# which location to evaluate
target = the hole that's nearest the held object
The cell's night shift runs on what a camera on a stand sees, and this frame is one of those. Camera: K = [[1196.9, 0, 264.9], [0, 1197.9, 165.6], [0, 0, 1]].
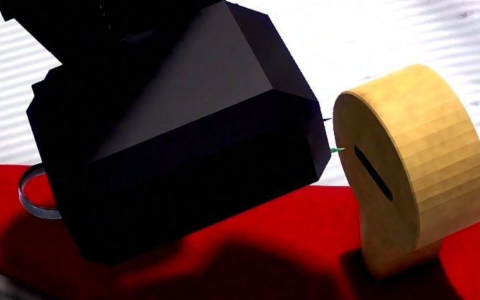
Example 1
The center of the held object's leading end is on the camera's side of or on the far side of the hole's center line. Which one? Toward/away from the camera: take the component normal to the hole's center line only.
Far side
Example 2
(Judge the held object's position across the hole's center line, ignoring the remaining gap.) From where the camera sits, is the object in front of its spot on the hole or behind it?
behind
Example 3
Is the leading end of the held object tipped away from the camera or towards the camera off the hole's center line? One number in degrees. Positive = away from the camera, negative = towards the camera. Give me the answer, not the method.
2
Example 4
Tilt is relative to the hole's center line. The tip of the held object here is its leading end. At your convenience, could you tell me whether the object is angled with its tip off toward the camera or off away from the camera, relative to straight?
Away
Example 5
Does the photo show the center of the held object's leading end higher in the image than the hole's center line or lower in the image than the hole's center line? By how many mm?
16.5 mm higher
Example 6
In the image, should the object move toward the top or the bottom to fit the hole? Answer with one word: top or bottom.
bottom
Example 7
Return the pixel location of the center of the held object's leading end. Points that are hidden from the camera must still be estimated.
[340, 132]
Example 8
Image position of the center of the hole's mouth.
[373, 173]
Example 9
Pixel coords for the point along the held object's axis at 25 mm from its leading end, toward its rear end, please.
[270, 146]
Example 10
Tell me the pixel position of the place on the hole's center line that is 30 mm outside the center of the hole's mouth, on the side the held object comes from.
[291, 207]
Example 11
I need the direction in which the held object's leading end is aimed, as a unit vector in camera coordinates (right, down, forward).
[0.94, -0.19, 0.29]
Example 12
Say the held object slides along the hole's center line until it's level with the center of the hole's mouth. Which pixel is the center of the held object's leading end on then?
[345, 130]
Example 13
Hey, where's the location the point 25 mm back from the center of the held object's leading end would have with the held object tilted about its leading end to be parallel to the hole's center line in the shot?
[273, 159]
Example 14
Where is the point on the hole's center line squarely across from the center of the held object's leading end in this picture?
[368, 175]
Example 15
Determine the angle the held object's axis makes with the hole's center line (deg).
10
